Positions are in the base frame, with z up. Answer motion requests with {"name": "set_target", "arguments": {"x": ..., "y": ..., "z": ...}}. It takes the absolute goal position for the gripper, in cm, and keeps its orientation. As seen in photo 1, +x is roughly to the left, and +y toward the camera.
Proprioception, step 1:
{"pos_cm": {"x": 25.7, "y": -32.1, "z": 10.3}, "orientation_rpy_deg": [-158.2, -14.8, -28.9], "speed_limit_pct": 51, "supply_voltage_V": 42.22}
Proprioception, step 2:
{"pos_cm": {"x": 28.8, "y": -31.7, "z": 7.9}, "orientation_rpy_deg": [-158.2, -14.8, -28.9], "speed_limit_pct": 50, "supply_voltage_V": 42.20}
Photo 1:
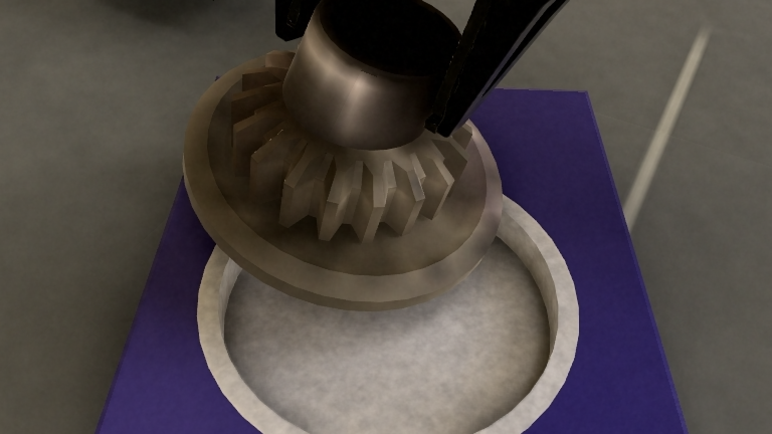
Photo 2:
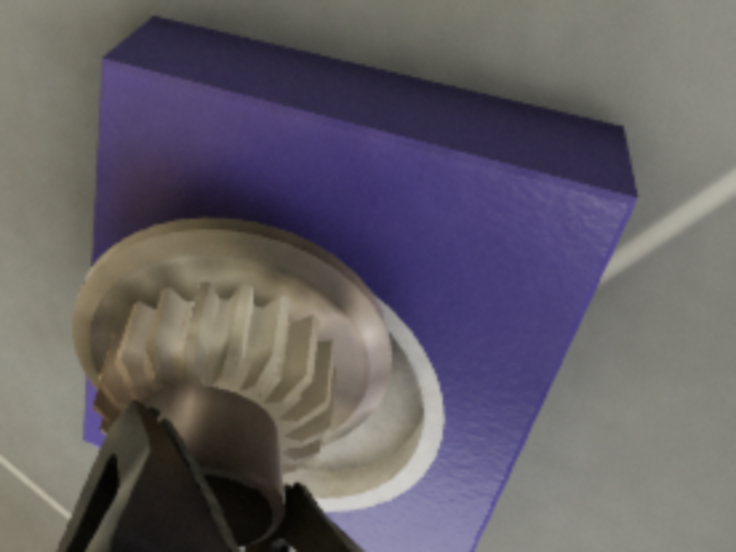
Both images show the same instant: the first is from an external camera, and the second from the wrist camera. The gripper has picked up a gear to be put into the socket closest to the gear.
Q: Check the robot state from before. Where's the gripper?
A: {"x": 28.8, "y": -31.7, "z": 7.9}
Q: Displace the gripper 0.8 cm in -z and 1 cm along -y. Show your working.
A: Now at {"x": 28.8, "y": -31.7, "z": 7.9}
Move by {"x": 0.0, "y": -1.0, "z": -0.8}
x: 28.8 + 0.0 = 28.8
y: -31.7 - 1.0 = -32.7
z: 7.9 - 0.8 = 7.1
Answer: {"name": "set_target", "arguments": {"x": 28.8, "y": -32.7, "z": 7.1}}
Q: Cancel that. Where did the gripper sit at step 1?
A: {"x": 25.7, "y": -32.1, "z": 10.3}
